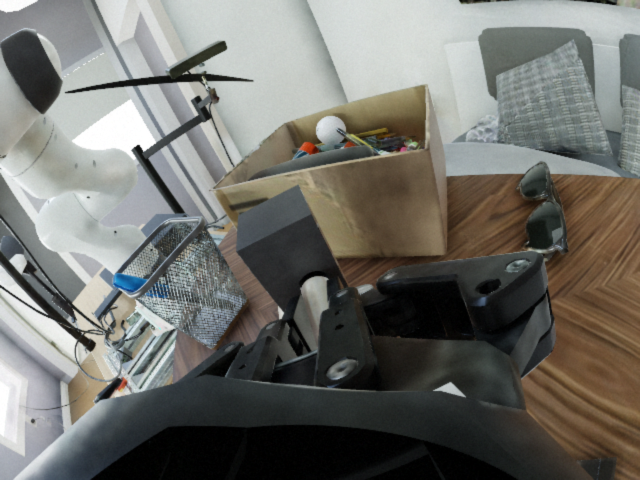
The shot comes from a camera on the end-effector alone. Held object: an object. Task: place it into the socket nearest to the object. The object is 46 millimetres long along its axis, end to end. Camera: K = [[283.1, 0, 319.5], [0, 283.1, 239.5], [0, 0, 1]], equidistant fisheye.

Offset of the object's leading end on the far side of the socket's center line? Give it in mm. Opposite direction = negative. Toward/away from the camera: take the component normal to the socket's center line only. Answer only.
-1
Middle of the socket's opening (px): (314, 283)
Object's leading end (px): (315, 286)
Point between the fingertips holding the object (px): (322, 304)
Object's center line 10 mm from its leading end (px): (319, 298)
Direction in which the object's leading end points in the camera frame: [-0.25, -0.58, 0.77]
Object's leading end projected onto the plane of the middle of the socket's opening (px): (314, 282)
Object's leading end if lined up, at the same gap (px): (315, 287)
